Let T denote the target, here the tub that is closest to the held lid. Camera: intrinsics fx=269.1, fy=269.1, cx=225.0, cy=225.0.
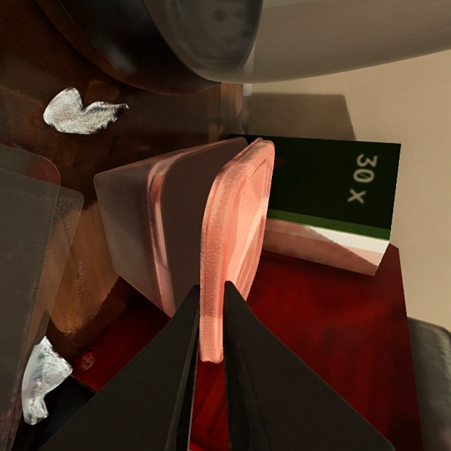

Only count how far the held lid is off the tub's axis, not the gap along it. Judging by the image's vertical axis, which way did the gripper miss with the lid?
Down
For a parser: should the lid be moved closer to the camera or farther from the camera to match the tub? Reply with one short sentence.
It should be moved farther from the camera.
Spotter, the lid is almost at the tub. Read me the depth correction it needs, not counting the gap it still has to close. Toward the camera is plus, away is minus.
-4.4 mm
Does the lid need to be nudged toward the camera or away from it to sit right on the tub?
Away from it
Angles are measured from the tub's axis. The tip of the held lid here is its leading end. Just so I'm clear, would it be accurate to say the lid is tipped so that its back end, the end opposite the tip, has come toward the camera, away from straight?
No
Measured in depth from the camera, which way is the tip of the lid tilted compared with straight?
Toward the camera
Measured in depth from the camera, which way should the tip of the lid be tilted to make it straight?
Away from the camera
